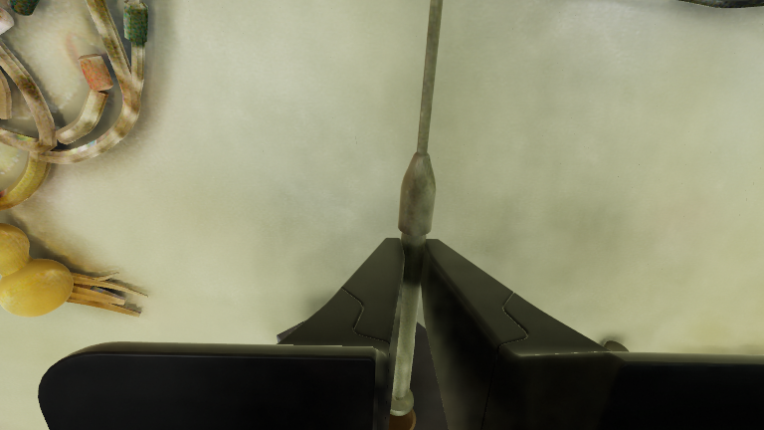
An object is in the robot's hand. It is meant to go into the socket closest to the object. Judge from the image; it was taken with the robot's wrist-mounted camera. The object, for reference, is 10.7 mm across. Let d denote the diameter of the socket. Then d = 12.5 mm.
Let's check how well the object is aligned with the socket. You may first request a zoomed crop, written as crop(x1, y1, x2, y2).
crop(340, 300, 470, 430)
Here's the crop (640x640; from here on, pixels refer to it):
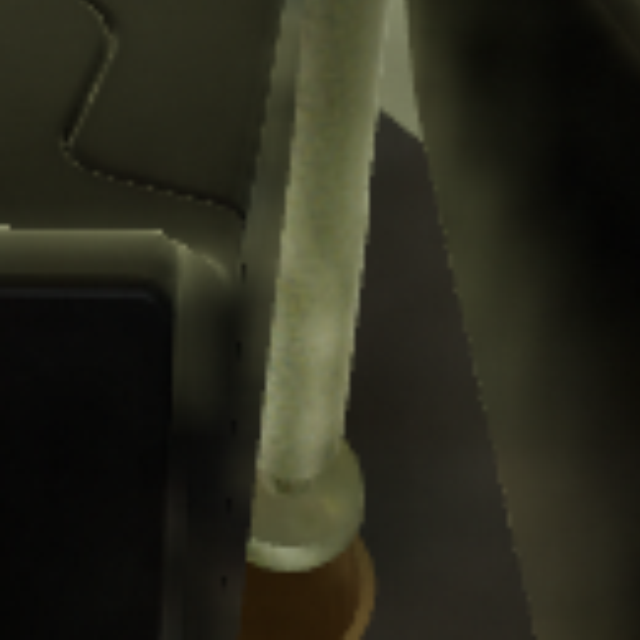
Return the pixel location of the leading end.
(282, 513)
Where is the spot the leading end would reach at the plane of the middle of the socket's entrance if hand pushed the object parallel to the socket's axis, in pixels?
(283, 525)
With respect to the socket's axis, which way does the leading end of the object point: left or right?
left
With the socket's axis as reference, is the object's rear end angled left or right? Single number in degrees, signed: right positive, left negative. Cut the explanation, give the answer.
+5
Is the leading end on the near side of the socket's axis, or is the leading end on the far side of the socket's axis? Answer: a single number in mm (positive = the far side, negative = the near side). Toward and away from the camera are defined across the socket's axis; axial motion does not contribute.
+4.3
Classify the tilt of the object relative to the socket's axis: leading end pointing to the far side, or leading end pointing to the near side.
far side
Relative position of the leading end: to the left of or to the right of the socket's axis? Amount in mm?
right, 1.3 mm
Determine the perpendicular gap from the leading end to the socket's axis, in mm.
4.5 mm
